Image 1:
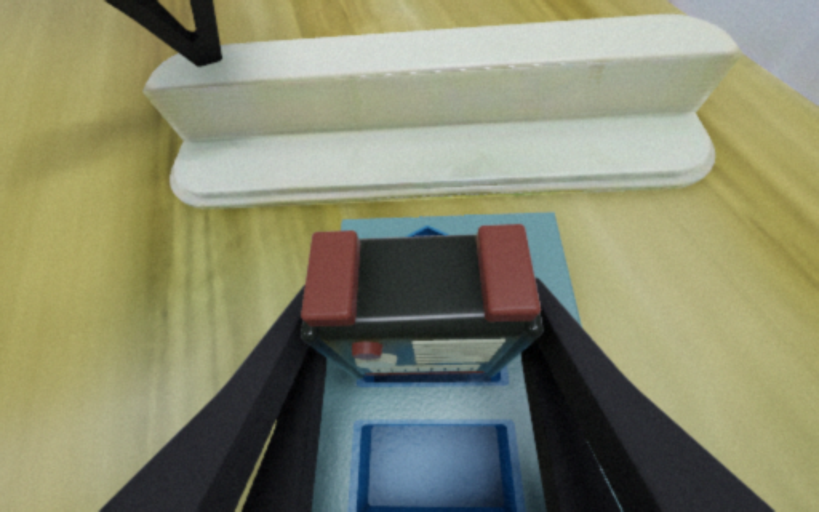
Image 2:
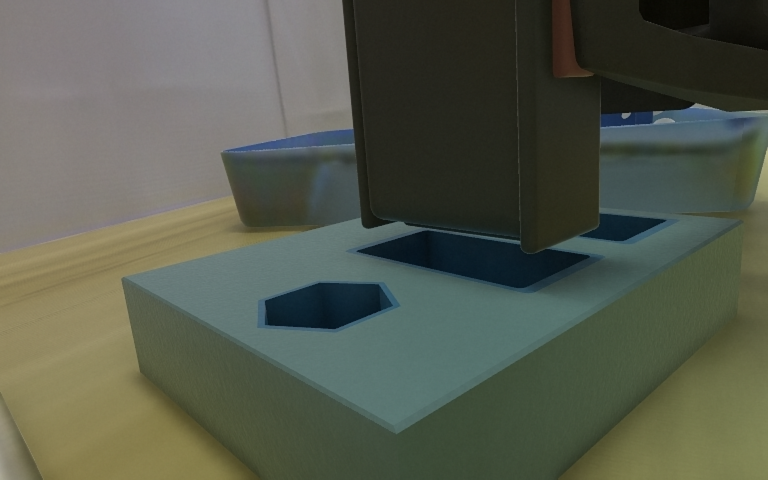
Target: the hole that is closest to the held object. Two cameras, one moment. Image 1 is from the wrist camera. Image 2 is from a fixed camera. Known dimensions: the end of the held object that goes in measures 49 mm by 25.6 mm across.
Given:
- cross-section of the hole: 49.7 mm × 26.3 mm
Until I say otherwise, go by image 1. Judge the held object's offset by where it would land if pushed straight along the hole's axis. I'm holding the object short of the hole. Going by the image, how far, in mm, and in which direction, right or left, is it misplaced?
2.6 mm, left
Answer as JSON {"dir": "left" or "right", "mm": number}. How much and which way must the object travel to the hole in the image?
{"dir": "right", "mm": 2.6}
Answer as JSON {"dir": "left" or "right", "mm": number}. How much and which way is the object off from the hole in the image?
{"dir": "left", "mm": 2.6}
